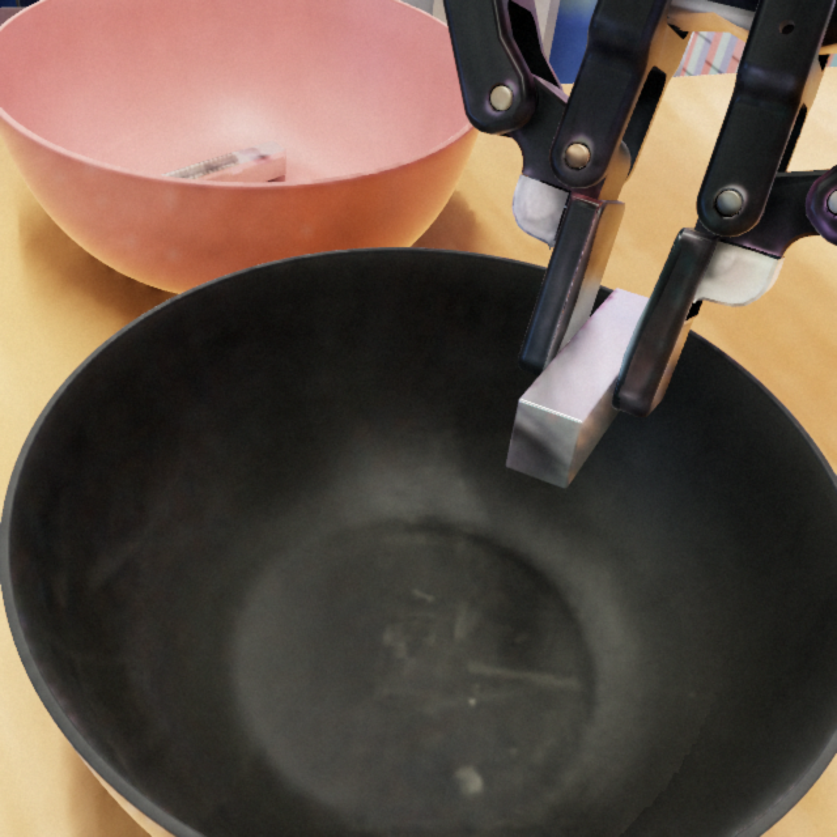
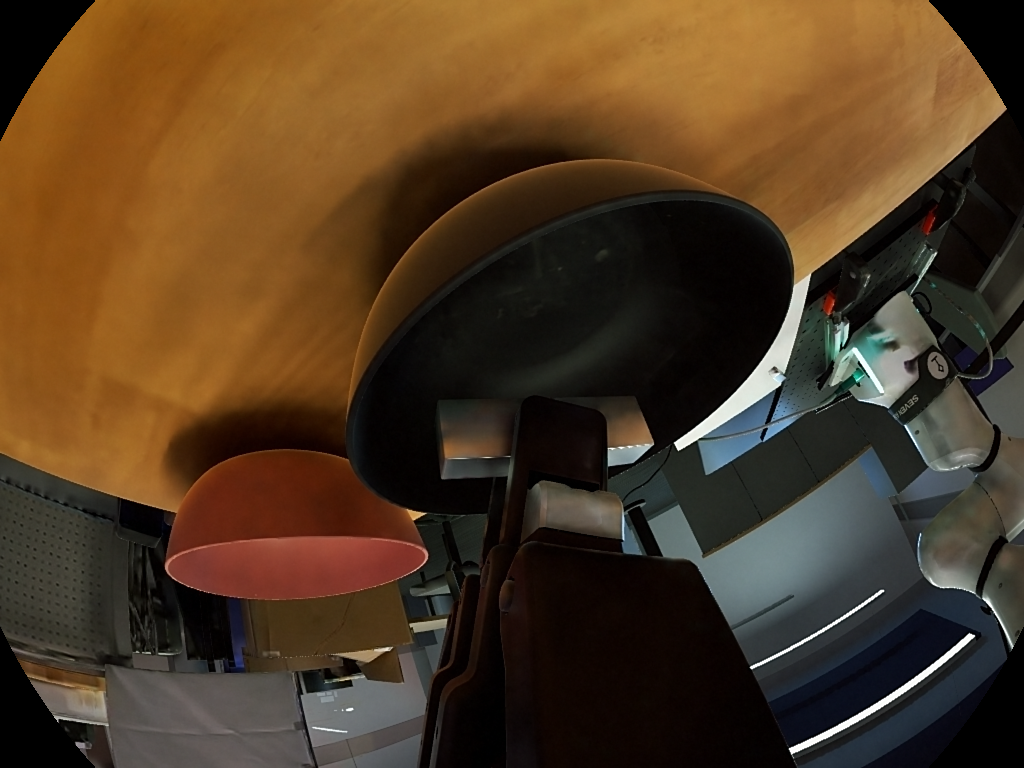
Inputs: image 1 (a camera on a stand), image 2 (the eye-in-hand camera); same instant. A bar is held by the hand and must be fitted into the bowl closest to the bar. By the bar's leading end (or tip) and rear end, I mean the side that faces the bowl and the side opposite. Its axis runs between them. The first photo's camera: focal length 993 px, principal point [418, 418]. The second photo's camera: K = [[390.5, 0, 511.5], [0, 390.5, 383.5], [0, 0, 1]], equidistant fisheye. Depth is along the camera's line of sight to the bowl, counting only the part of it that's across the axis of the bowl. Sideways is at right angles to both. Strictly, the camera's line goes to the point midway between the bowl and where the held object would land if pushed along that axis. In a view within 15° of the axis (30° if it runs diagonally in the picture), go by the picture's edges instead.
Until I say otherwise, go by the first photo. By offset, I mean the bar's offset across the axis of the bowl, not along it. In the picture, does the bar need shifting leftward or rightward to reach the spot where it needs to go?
It needs shifting leftward.
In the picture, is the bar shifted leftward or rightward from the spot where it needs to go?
It's shifted rightward.
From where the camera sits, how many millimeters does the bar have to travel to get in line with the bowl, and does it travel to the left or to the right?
25.1 mm, to the left
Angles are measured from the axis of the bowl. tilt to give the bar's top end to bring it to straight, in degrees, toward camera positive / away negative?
+8°
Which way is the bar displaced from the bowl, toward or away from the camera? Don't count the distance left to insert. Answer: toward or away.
away
